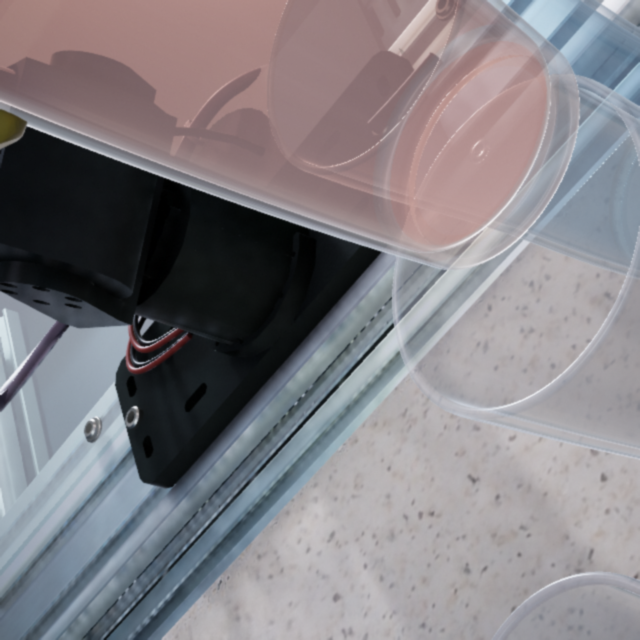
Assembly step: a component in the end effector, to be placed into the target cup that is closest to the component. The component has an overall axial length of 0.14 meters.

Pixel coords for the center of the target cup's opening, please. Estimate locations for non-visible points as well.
(510, 243)

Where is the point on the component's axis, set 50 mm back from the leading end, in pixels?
(330, 67)

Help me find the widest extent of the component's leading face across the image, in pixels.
251 px

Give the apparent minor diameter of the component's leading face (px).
149 px

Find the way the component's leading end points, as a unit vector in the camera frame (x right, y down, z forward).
[0.75, 0.34, 0.56]

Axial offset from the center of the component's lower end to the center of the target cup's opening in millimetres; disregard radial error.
4.6 mm

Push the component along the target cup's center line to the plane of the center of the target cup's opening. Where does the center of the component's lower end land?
(503, 162)

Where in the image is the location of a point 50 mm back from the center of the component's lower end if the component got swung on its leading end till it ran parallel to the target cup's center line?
(326, 82)

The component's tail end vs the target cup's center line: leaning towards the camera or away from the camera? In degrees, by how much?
away, 1°

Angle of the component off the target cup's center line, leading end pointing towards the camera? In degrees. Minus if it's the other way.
1

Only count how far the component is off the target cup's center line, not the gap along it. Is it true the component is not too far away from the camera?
No

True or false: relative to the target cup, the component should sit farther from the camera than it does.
False

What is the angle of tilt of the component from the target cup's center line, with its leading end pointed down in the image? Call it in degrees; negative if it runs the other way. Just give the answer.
4
